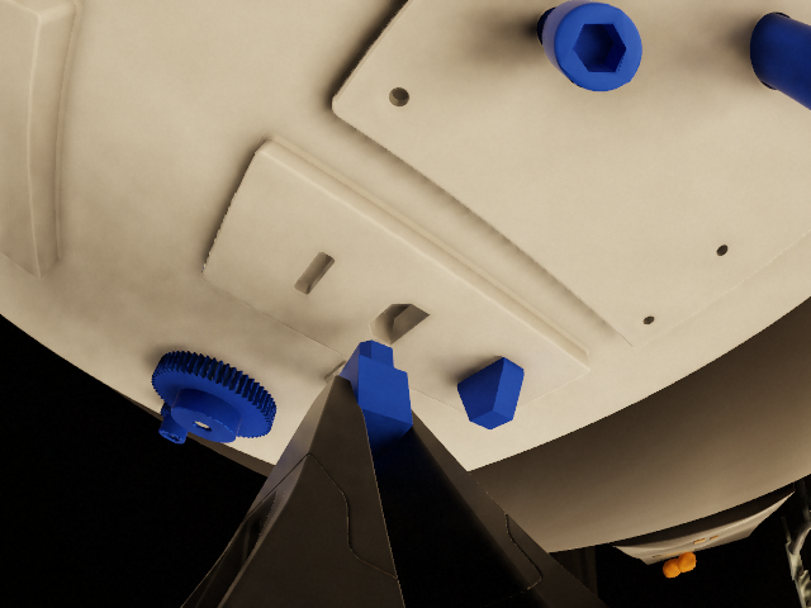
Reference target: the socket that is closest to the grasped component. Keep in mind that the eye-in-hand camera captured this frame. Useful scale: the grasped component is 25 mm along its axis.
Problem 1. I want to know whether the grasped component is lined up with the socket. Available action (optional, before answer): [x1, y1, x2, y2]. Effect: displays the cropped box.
[260, 270, 480, 490]
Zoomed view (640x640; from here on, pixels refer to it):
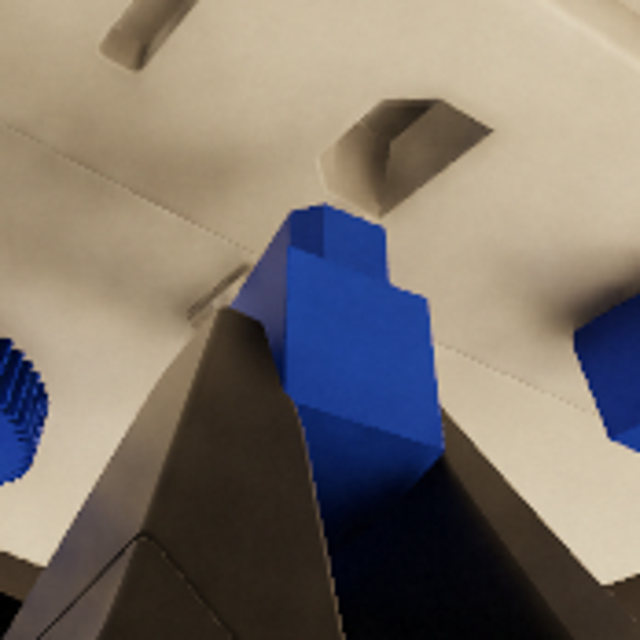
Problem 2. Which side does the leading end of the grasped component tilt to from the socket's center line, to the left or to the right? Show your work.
Leading end at [300, 275]
10 mm back along its center line: [299, 356]
If it were straight, that would be at [282, 371]
The difference has a component of 15.4 px to the right
At about 12.02 px/mm, that's 15.4 / 12.02 = 1.3 mm
Its rear end leans asin(1.3 / 10) = 7° that way, so its leading end points to the left
Answer: left
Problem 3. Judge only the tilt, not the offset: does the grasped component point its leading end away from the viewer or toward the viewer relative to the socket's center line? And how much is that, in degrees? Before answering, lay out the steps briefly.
If it were straight, the grasped component would be seen about 56° from end-on
It's seen about 42° from end-on
Its rear end leans 56 - 42 = 14° toward the viewer, so its leading end points away from the viewer
Answer: away, 14°
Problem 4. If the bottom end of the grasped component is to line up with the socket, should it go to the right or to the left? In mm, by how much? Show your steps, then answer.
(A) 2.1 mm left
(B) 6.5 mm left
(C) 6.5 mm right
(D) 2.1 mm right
Leading end at [300, 275], socket at [392, 155]
Gap along the axis ≈ 14.9 mm
Pushed straight in, it lands at [325, 150]
Its miss has a component of 67.1 px to the left
Scale that way ≈ 10.33 px/mm
Offset = 67.1 / 10.33 = 6.5 mm
Answer: C
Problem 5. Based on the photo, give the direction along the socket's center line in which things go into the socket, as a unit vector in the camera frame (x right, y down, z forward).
[0.09, -0.72, 0.69]
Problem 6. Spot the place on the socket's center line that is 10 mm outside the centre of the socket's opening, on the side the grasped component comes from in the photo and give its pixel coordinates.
[380, 238]
